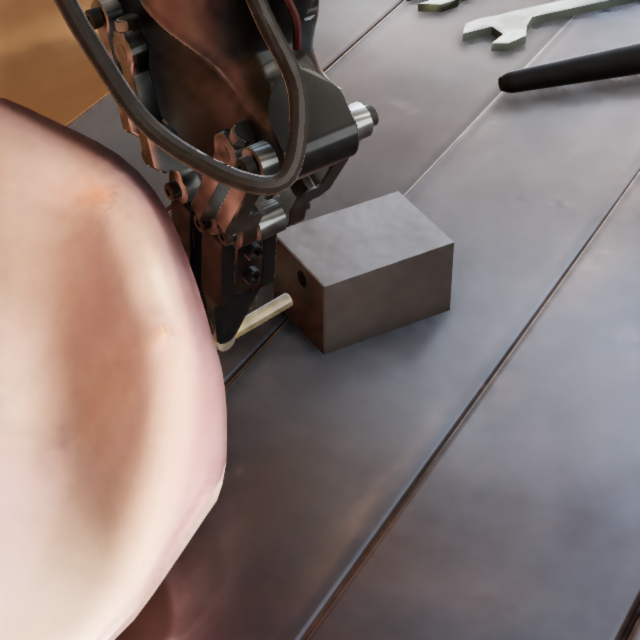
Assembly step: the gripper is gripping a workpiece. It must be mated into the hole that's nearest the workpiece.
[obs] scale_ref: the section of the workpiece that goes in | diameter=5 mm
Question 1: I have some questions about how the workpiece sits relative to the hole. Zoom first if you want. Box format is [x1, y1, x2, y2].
[220, 240, 340, 360]
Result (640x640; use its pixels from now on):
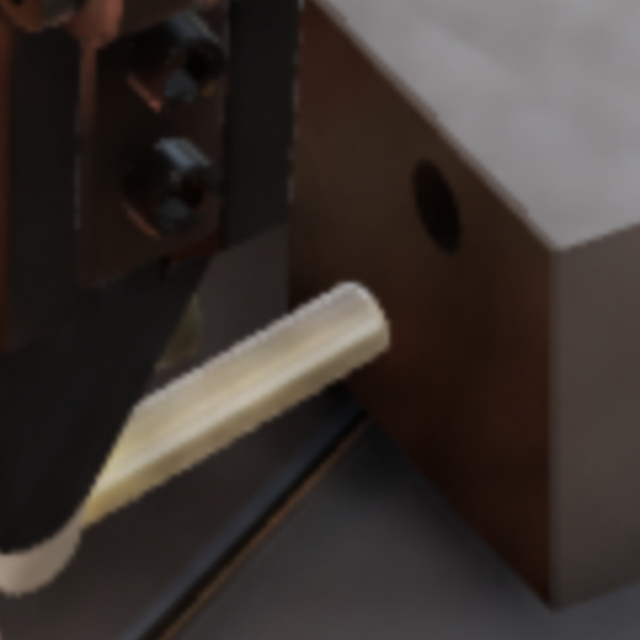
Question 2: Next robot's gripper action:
Swing the workpiece's back end 11 degrees up in the image, pivoting on its leading end. Shift the workpiece 5.1 mm up in the image and 1.8 mm away from the camera. Then guide it straight in.
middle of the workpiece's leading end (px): [368, 314]
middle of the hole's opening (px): [436, 206]
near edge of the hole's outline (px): [455, 200]
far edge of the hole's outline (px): [418, 213]
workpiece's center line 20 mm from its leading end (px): [109, 466]
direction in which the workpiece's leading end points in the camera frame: [0.80, -0.47, 0.38]
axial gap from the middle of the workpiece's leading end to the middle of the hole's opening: 7.5 mm
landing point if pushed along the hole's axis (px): [472, 278]
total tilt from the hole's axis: 11 degrees
